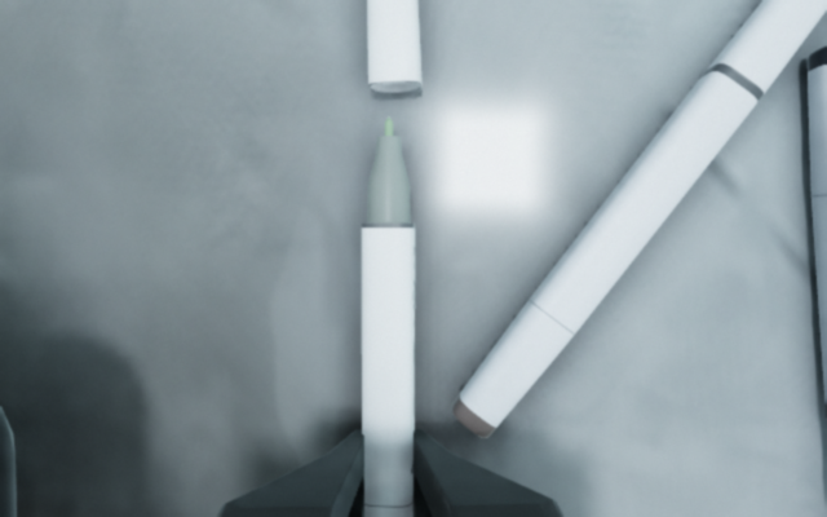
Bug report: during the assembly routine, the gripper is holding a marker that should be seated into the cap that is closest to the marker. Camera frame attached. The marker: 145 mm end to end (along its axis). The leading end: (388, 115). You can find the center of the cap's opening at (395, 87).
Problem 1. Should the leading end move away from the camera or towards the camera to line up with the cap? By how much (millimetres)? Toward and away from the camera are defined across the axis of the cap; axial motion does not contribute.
Away, 0.3 mm
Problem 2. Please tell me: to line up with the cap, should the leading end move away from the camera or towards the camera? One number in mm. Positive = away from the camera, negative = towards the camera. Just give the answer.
+0.3
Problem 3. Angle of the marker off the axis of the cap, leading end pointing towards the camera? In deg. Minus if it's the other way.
0
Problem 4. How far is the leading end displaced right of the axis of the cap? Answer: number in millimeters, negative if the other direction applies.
-2.1
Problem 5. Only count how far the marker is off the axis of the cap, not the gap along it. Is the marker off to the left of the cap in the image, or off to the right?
It's off to the left.
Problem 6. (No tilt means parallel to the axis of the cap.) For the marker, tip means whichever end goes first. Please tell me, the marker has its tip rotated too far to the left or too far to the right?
Too far to the right.
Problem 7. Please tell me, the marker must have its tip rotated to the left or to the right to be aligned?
To the left.
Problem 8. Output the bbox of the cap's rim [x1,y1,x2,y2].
[373, 82, 418, 92]
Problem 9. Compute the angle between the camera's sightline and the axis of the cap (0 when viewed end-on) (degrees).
77°
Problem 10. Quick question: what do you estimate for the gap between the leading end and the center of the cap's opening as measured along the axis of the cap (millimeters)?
7.6 mm
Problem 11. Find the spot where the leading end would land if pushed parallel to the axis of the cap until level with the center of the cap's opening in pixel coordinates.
(388, 87)
